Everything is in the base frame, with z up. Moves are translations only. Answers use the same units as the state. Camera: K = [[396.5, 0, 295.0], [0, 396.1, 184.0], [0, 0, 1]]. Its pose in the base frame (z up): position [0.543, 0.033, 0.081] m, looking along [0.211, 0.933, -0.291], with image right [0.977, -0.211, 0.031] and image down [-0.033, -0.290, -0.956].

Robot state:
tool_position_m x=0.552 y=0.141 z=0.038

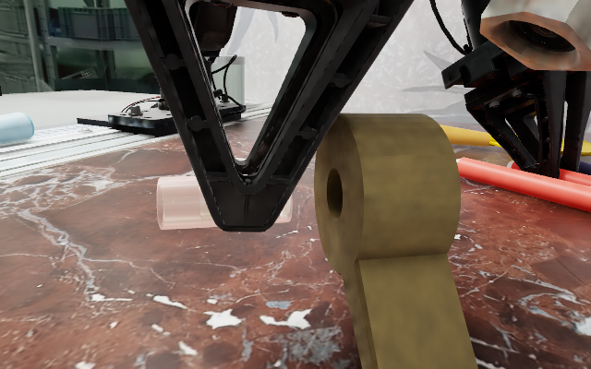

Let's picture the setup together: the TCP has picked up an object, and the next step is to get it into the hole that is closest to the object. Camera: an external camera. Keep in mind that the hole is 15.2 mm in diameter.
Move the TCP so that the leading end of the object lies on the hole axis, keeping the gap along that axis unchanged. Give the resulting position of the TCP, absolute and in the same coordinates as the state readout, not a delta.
x=0.552 y=0.139 z=0.040
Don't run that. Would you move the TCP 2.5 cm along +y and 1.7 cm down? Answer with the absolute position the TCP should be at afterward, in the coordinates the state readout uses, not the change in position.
x=0.552 y=0.166 z=0.021
